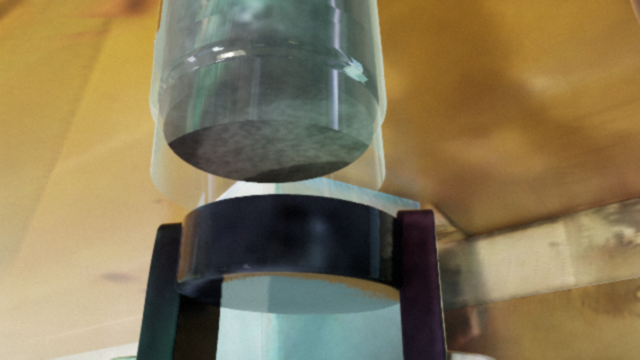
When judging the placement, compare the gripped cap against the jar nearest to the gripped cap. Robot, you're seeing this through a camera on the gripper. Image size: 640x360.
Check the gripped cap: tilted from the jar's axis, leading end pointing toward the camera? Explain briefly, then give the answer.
If it were straight, the gripped cap would be seen about 69° from end-on
It's seen about 73° from end-on
Its back end leans 73 - 69 = 4° away from the camera, so its leading end points toward the camera
=> Yes
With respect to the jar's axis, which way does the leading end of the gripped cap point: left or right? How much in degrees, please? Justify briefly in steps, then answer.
Leading end at [295, 232]
10 mm back along its center line: [292, 281]
If it were straight, that would be at [296, 281]
The difference has a component of 3.0 px left
At about 5.15 px/mm, that's 3.0 / 5.15 = 0.6 mm
Its back end leans asin(0.6 / 10) = 3° that way, so its leading end points right
=> 3 degrees right
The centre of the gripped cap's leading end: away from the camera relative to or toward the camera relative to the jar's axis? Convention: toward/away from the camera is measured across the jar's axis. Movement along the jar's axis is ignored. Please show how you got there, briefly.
Leading end at [295, 232], jar at [270, 138]
Gap along the axis ≈ 10.1 mm
Pushed straight on, it lands at [294, 187]
Its miss has a component of 48.6 px away from the camera
Scale that way ≈ 2.39 px/mm
Offset = 48.6 / 2.39 = 20.3 mm
=> Away
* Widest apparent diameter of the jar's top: 211 px
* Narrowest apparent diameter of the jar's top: 107 px
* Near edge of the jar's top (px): [266, 75]
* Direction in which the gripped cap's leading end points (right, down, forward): [0.03, -0.92, 0.38]
